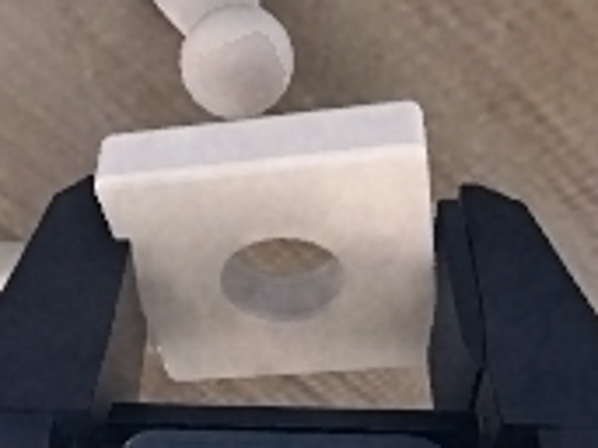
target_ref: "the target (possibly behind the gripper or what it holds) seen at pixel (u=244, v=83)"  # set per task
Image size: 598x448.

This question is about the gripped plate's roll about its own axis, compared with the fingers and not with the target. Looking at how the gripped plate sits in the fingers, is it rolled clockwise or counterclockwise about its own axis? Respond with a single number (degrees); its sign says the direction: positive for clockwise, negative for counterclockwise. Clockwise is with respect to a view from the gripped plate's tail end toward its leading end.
-9.2
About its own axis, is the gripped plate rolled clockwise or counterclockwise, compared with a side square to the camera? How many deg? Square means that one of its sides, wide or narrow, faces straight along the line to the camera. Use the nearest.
counterclockwise, 9.2°
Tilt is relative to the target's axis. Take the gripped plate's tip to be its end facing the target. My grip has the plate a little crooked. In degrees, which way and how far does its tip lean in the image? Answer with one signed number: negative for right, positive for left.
-14.0°
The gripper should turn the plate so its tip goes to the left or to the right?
So the tip goes to the left.
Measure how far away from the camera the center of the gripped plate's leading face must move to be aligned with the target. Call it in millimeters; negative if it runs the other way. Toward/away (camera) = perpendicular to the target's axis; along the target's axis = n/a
-9.3
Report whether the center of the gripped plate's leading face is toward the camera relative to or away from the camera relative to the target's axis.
away
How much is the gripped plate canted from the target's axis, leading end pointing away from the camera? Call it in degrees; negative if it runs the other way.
-10.9
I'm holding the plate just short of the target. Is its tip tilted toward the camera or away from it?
Toward the camera.
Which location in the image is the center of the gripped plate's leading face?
(281, 230)
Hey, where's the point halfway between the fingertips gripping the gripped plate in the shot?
(286, 227)
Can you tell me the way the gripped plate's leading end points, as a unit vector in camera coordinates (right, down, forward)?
[0.07, -0.74, 0.66]
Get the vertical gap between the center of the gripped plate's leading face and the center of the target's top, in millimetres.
32.2 mm
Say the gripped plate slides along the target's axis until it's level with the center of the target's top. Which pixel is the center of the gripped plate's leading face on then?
(248, 134)
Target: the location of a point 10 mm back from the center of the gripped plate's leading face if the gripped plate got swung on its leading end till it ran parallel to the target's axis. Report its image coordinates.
(293, 267)
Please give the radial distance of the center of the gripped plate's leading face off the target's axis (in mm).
9.6 mm
